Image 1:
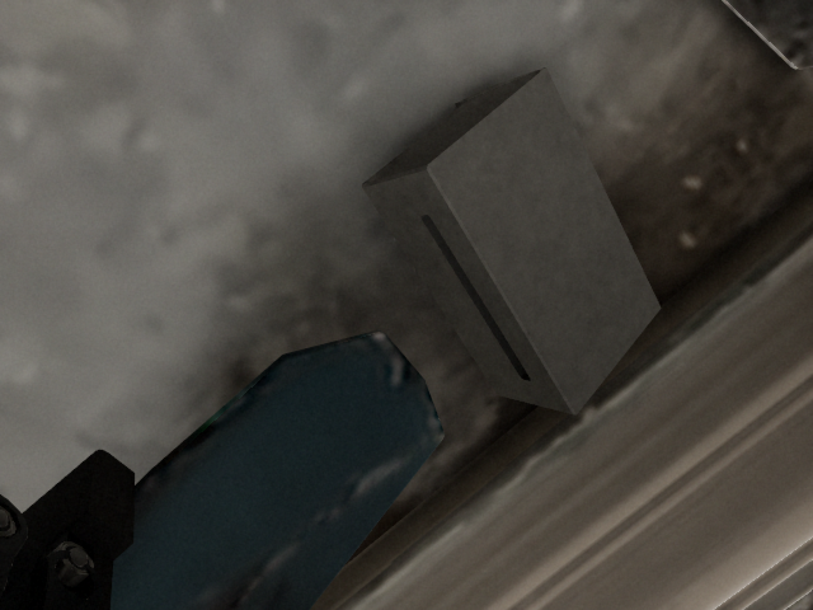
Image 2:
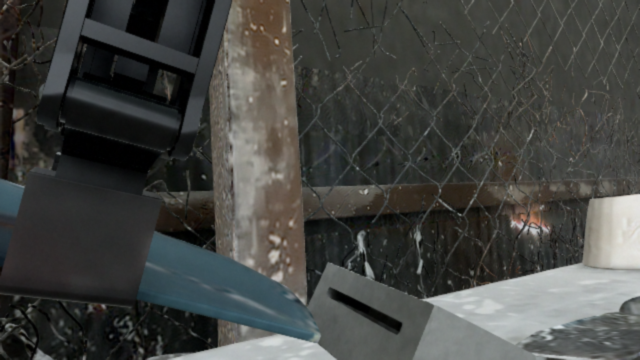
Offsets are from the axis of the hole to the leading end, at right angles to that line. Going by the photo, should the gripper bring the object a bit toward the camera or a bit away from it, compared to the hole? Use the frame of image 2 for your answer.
A bit away from the camera, 2.1 mm.

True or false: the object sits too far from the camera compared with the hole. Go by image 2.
False

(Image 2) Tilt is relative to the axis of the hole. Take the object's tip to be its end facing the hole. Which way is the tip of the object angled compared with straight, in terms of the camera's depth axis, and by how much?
Away from the camera, 2.4°

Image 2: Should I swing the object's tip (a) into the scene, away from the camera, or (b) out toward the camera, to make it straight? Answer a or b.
b

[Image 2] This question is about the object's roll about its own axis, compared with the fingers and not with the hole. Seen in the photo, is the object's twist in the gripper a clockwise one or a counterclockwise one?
It's a clockwise twist.

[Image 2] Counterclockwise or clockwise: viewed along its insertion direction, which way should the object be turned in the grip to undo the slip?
It should be turned counterclockwise in the grip.

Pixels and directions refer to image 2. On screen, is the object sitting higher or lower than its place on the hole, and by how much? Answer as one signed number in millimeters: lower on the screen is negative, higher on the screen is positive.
-6.0 mm

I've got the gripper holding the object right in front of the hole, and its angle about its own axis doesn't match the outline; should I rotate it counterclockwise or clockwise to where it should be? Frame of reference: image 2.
Rotate it 9.5° counterclockwise.

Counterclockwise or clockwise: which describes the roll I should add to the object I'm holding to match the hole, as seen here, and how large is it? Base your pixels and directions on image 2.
Counterclockwise, 9.5°.

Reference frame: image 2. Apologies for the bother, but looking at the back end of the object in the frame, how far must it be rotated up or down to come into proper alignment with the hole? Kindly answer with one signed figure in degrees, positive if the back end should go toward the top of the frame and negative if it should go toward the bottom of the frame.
+4.8°

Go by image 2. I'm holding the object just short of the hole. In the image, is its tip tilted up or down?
Up

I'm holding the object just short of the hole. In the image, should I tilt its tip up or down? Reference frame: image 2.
Down
